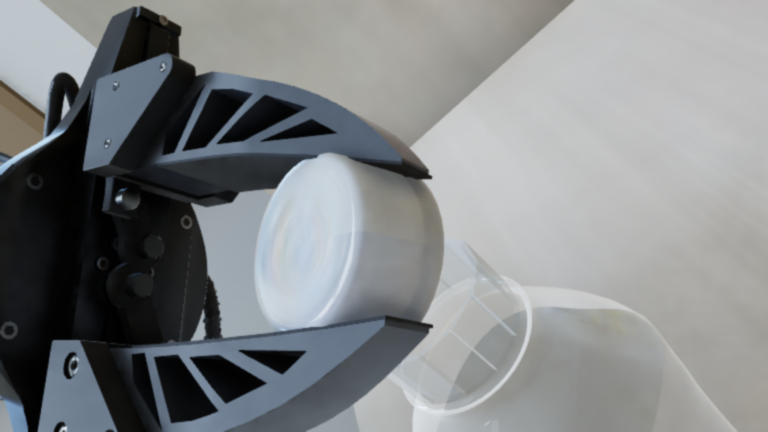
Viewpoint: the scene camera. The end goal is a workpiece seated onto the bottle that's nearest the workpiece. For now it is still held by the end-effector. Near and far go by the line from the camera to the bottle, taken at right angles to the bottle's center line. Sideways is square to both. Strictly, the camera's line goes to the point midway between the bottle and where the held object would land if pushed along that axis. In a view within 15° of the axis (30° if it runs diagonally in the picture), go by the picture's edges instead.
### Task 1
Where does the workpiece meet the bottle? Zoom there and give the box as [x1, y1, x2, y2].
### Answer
[190, 80, 540, 430]
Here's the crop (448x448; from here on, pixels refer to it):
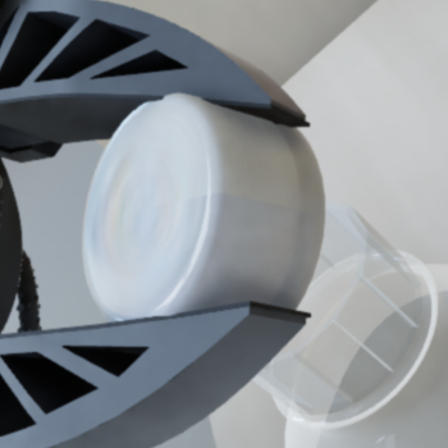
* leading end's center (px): (242, 231)
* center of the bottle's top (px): (286, 280)
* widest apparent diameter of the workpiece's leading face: 242 px
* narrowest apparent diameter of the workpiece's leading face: 151 px
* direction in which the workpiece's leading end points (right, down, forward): [0.76, 0.20, 0.62]
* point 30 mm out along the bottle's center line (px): (172, 181)
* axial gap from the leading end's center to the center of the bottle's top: 14.5 mm
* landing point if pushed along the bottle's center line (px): (295, 277)
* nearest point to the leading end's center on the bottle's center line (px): (234, 234)
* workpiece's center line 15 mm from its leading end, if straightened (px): (183, 178)
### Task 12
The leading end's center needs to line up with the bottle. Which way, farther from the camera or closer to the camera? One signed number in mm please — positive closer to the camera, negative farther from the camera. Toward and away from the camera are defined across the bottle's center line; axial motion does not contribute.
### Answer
-1.4
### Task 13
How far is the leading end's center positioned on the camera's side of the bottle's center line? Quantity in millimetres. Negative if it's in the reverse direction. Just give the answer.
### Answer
1.4
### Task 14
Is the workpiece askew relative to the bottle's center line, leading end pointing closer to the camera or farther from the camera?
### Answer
farther
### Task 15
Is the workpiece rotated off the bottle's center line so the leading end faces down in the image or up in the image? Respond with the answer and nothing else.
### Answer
up
